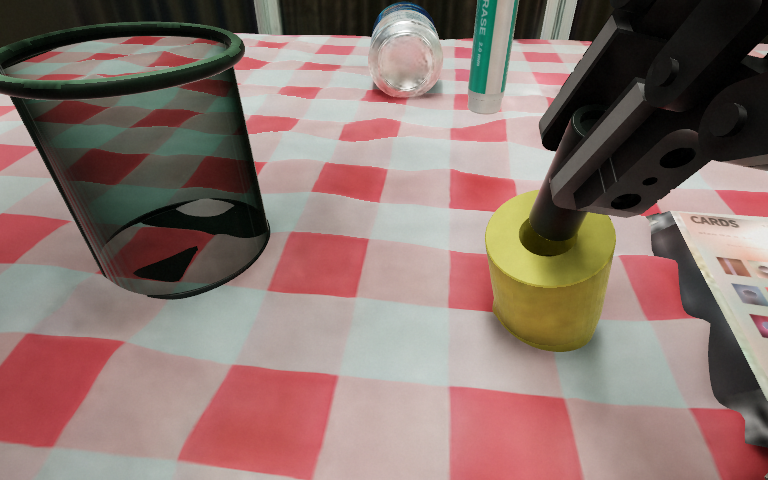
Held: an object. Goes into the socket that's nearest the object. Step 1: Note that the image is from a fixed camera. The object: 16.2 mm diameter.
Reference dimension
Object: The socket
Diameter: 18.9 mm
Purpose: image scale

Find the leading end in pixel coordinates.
(554, 220)
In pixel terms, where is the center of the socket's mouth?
(547, 233)
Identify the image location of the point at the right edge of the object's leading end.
(579, 224)
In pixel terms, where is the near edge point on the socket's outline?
(547, 256)
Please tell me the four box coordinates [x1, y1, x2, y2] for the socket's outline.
[518, 212, 577, 256]
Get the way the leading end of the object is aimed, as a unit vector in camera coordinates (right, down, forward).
[0.05, 0.52, 0.85]
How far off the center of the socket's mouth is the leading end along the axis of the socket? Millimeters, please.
7 mm
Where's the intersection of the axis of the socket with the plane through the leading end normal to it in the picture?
(547, 220)
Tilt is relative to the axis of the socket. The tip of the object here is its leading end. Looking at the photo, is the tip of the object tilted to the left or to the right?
To the left.
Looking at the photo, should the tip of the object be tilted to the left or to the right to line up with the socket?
To the right.
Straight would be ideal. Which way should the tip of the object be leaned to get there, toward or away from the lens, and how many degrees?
Toward the lens, 4°
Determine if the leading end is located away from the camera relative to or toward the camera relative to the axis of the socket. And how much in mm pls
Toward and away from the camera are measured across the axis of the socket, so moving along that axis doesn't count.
0 mm
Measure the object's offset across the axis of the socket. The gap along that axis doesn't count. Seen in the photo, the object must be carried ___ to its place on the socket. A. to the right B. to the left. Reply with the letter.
B
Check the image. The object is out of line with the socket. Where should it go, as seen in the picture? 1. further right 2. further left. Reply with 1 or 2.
2
